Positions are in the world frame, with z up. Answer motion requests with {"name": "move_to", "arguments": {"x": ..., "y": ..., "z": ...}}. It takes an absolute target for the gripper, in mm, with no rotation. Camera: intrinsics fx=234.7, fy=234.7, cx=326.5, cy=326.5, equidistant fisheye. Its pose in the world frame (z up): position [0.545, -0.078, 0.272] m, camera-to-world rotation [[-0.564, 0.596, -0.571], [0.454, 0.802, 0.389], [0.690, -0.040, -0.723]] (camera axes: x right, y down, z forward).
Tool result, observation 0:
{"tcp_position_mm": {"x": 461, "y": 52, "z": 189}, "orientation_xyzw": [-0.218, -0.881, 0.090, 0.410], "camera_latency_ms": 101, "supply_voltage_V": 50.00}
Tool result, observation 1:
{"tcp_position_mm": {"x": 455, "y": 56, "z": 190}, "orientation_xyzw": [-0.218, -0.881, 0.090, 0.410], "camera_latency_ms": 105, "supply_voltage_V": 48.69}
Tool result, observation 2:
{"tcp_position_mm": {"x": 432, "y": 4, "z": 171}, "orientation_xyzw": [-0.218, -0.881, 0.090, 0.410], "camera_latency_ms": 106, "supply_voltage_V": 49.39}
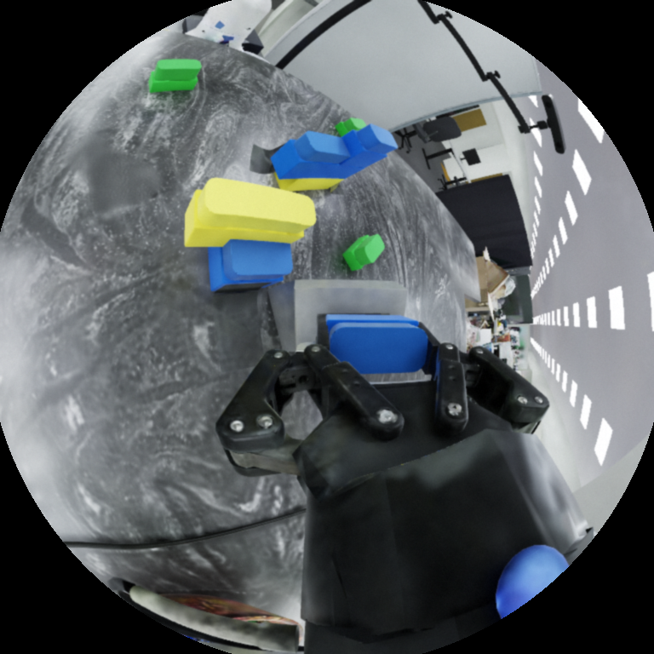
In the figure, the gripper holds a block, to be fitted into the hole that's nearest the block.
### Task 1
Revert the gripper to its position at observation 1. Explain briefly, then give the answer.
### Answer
Now at {"x": 432, "y": 4, "z": 171}
Move by {"x": 23, "y": 52, "z": 19}
x: 432 + 23 = 455
y: 4 + 52 = 56
z: 171 + 19 = 190
=> {"name": "move_to", "arguments": {"x": 455, "y": 56, "z": 190}}
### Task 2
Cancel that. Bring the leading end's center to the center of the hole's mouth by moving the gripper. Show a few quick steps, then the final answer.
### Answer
Now at {"x": 432, "y": 4, "z": 171}
Move by {"x": -4, "y": 0, "z": -14}
x: 432 - 4 = 428
y: 4 + 0 = 4
z: 171 - 14 = 157
=> {"name": "move_to", "arguments": {"x": 428, "y": 4, "z": 157}}
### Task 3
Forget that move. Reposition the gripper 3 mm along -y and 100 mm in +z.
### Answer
{"name": "move_to", "arguments": {"x": 432, "y": 1, "z": 271}}
